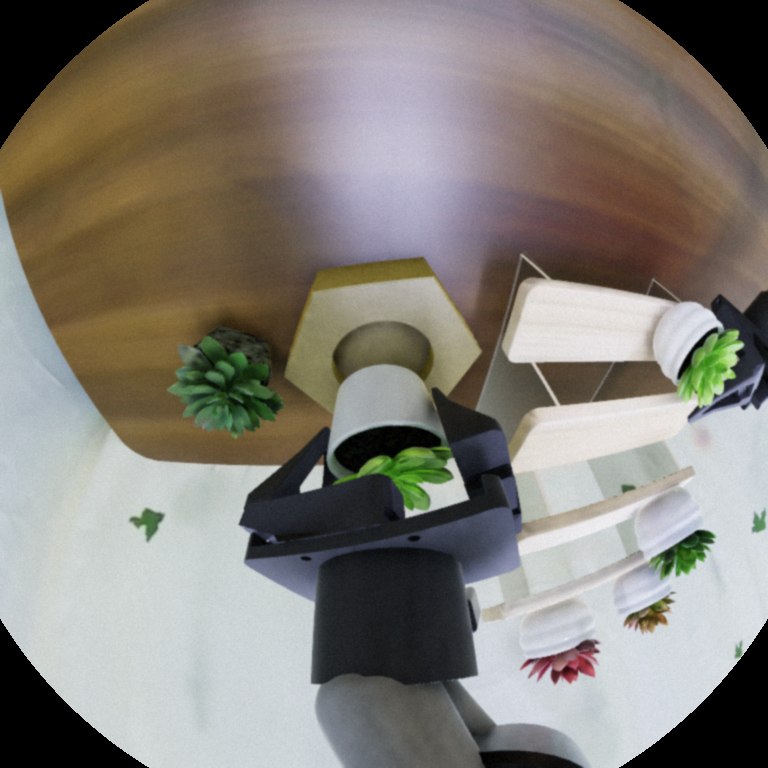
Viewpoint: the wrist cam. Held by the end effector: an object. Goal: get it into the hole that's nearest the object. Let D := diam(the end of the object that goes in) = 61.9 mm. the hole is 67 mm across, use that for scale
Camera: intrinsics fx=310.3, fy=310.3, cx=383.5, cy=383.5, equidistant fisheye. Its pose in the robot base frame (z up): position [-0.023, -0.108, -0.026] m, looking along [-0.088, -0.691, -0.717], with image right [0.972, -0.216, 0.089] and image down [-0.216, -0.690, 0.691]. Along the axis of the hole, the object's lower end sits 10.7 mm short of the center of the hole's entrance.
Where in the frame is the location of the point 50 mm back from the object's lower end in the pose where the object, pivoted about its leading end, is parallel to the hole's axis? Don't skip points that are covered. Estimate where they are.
(389, 460)
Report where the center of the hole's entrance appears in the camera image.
(383, 364)
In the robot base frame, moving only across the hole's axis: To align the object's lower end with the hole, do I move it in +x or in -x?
+x
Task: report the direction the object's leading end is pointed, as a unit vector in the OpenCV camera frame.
[-0.09, -0.69, 0.72]
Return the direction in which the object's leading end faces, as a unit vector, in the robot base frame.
[0.00, -0.01, -1.00]
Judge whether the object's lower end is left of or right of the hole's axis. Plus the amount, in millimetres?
Left, 3.7 mm
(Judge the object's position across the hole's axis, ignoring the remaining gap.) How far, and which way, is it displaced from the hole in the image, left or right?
3.7 mm left
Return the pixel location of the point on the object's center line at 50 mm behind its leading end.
(389, 460)
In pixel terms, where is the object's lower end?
(381, 396)
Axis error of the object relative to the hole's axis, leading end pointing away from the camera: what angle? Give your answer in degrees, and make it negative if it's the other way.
0
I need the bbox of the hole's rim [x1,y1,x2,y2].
[332, 320, 433, 399]
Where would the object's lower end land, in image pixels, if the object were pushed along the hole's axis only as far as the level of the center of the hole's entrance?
(380, 385)
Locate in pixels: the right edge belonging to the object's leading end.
(425, 391)
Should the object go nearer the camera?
Yes
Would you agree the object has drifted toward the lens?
No
